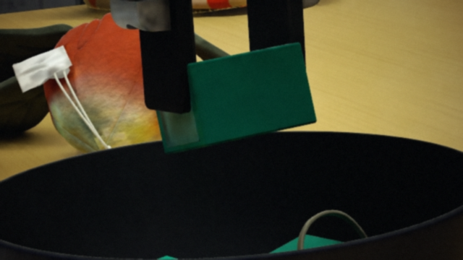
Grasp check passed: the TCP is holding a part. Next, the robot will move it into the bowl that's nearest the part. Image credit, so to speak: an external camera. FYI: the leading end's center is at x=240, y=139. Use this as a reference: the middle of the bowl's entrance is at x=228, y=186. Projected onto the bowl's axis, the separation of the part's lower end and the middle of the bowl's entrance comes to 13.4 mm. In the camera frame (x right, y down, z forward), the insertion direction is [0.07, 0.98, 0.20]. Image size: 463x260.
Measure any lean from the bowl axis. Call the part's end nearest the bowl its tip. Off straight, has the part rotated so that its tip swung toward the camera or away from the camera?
Toward the camera
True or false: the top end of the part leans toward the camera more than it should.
False
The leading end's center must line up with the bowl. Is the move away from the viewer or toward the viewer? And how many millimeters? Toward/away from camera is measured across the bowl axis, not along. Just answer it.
10.2 mm toward
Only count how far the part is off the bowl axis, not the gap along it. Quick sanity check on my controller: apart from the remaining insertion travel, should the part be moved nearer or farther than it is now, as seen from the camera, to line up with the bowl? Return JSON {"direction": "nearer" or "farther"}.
{"direction": "nearer"}
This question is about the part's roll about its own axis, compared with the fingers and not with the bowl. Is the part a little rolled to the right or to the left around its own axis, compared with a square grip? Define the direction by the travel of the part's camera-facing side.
Left
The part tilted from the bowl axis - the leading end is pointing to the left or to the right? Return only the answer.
Right
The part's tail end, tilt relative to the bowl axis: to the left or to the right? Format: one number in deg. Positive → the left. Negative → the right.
8
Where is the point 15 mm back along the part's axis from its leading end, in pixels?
x=230, y=94
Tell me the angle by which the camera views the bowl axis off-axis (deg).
76
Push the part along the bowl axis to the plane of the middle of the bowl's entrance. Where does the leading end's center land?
x=242, y=178
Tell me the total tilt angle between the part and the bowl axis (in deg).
14
